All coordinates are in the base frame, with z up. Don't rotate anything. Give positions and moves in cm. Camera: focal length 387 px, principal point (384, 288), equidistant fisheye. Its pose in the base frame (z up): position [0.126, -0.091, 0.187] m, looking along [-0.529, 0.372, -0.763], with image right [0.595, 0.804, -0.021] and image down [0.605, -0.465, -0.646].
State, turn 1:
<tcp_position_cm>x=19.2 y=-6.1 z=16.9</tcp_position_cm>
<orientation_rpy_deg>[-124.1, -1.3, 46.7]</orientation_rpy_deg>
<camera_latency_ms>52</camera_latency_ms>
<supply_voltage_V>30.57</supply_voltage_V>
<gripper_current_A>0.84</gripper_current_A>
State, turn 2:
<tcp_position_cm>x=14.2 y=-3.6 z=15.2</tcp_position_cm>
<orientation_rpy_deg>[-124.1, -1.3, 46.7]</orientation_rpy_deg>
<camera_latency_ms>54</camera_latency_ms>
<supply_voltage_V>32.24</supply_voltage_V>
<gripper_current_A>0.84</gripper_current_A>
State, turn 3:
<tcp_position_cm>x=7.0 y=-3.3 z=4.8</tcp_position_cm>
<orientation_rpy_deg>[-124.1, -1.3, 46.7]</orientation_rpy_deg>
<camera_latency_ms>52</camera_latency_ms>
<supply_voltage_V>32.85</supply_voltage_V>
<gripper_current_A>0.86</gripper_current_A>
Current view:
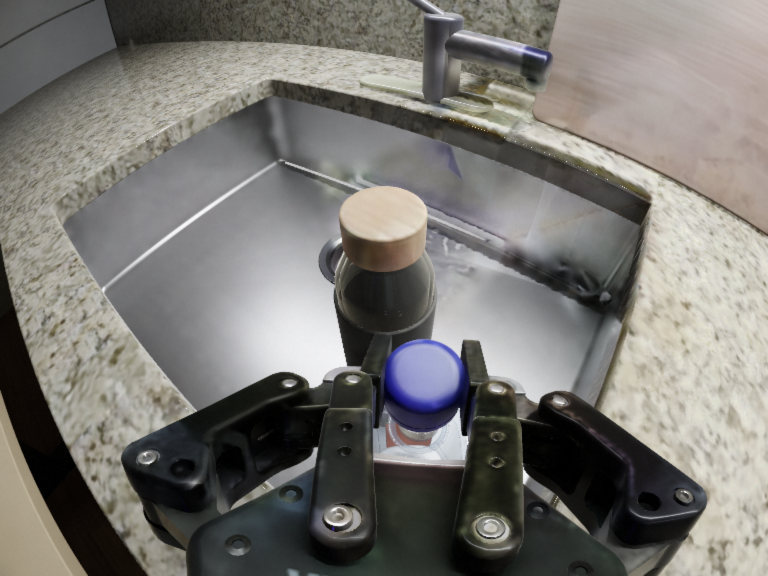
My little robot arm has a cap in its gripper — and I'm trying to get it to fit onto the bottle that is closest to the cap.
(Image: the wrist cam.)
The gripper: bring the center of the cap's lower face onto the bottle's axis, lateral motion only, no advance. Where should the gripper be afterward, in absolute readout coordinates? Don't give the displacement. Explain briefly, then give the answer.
Now at x=7.0 y=-3.3 z=4.8
Move by x=-0.5 y=0.6 z=0.0
x: 7.0 - 0.5 = 6.5
y: -3.3 + 0.6 = -2.7
z: 4.8 + 0.0 = 4.8
Answer: x=6.5 y=-2.7 z=4.8

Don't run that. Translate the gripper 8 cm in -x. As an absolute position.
x=-1.0 y=-3.3 z=4.8

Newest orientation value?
[-124.1, -1.3, 46.7]

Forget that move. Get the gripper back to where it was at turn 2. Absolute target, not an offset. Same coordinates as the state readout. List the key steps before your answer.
Now at x=7.0 y=-3.3 z=4.8
Move by x=7.2 y=-0.3 z=10.4
x: 7.0 + 7.2 = 14.2
y: -3.3 - 0.3 = -3.6
z: 4.8 + 10.4 = 15.2
Answer: x=14.2 y=-3.6 z=15.2
